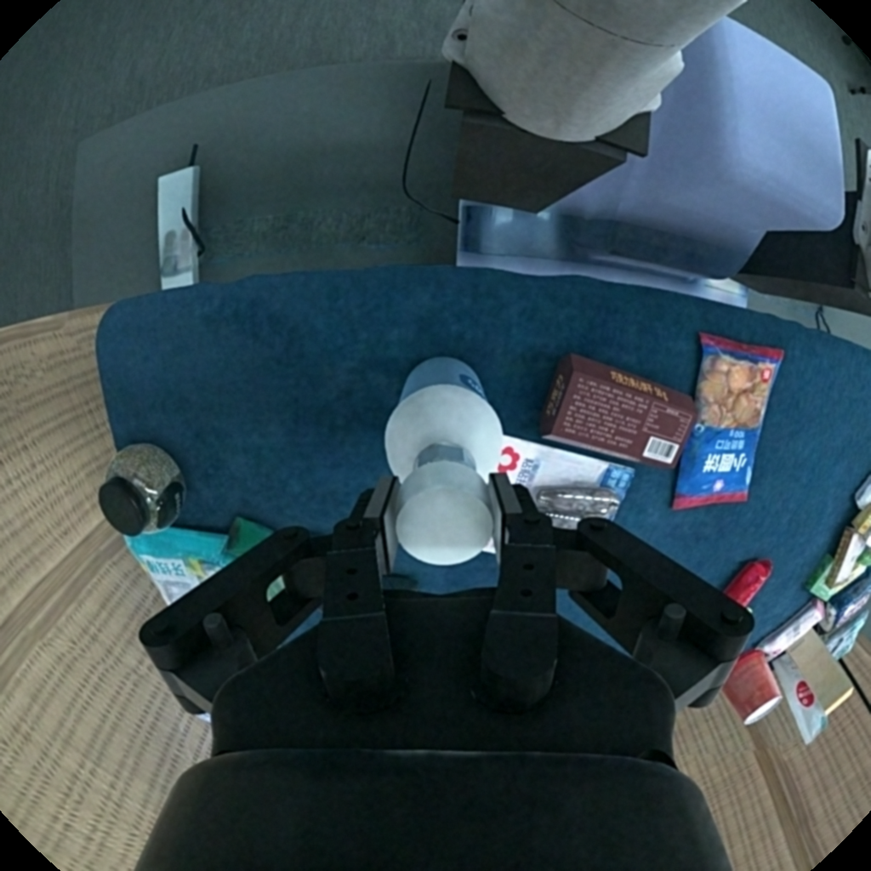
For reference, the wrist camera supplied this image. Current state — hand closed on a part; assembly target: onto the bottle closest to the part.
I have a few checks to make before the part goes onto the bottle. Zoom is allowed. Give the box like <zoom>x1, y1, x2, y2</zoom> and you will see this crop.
<zoom>330, 390, 530, 590</zoom>
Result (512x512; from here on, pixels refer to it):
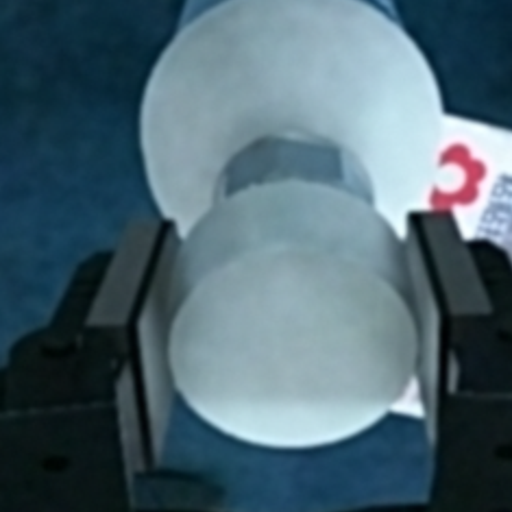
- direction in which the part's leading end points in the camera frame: [0.00, -0.41, 0.91]
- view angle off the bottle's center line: 29.9°
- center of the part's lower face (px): [291, 286]
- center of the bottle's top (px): [293, 243]
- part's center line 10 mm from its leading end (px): [292, 325]
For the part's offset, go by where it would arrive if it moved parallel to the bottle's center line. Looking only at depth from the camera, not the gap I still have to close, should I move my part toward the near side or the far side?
Toward the far side.
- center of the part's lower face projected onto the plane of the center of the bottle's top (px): [290, 194]
